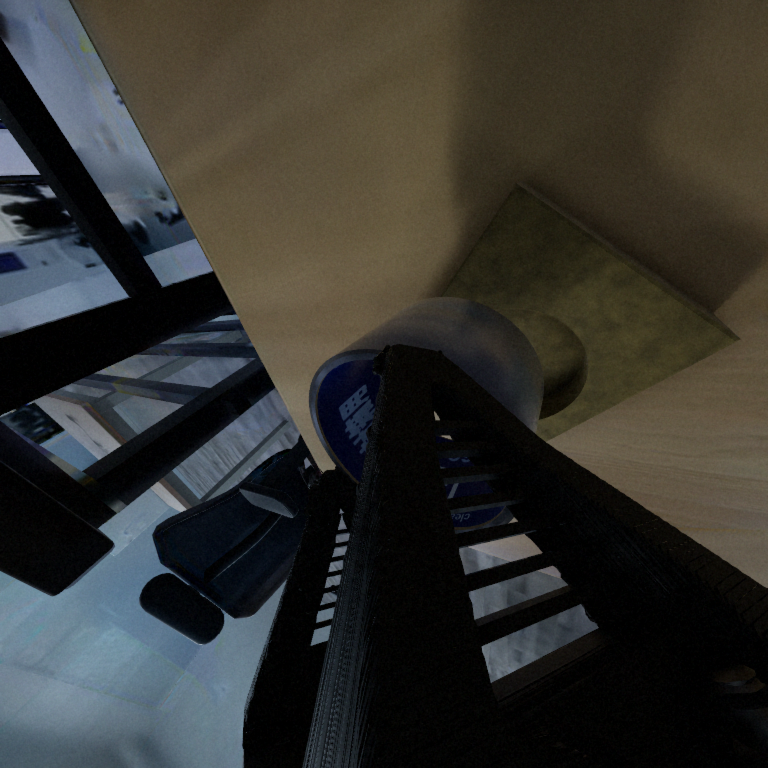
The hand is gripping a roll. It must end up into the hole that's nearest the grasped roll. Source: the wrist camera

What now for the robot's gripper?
Tilt the roll's back end 5.0° right, pivoting on its leading end. Shift the roll 27.8 mm right and 17.6 mm away from the camera. Then slide it straight in.
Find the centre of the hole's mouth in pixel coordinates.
(506, 371)
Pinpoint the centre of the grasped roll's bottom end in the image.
(447, 381)
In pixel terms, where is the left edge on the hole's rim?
(442, 353)
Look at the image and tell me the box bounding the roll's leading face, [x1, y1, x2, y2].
[376, 296, 543, 446]
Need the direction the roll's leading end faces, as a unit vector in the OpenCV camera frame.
[0.51, -0.51, 0.70]
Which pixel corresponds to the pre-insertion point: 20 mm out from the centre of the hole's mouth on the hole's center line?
(502, 389)
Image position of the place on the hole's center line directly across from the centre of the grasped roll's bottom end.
(493, 425)
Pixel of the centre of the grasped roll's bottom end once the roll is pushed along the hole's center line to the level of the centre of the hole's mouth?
(469, 336)
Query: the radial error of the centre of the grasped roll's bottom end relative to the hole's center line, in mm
33.0 mm
